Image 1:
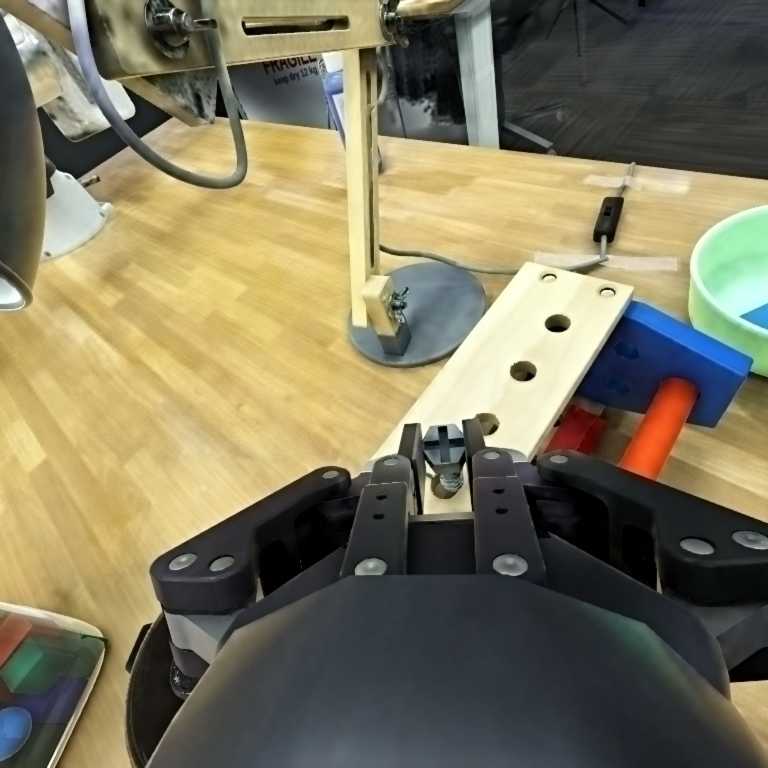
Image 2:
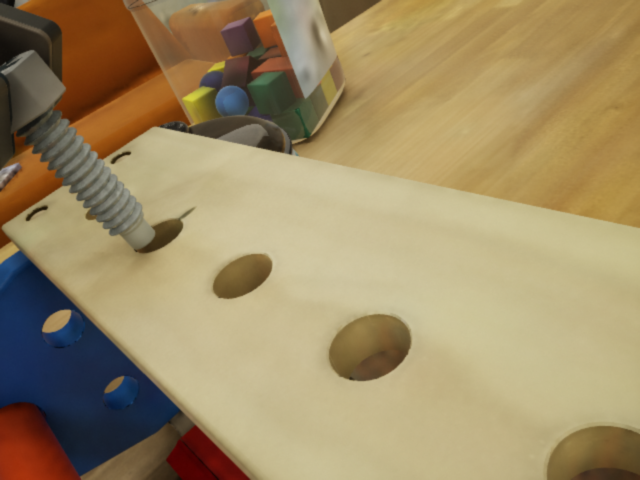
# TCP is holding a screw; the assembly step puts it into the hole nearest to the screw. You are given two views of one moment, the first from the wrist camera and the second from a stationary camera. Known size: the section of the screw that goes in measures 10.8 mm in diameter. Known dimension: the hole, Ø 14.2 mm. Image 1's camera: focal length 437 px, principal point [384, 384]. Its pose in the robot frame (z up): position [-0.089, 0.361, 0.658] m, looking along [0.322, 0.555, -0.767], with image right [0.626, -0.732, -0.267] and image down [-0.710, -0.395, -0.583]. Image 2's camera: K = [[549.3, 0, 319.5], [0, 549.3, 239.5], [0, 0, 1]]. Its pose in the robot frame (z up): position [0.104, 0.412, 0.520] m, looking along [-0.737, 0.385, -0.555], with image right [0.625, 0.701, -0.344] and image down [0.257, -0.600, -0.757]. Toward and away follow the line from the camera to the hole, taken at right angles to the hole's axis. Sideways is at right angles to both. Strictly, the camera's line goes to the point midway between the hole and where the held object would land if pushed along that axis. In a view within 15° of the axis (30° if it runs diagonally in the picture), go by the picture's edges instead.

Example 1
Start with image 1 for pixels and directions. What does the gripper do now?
Tilt the screw's upper end 2 degrees to the left and 7 degrees away from the viewer, pivoting on its bottom. Shift the screw 4 mm to the left and 2 mm away from the viewer. Then push it straight in.
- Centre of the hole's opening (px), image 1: [444, 484]
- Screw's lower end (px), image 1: [453, 484]
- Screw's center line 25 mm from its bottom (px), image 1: [449, 467]
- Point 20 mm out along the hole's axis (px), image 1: [437, 467]
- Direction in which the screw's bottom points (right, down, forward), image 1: [0.20, 0.51, 0.84]
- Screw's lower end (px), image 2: [144, 240]
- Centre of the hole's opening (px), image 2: [158, 235]
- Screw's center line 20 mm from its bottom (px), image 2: [93, 184]
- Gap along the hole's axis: 2 mm
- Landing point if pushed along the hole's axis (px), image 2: [148, 246]
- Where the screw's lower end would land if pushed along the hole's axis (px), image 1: [453, 486]
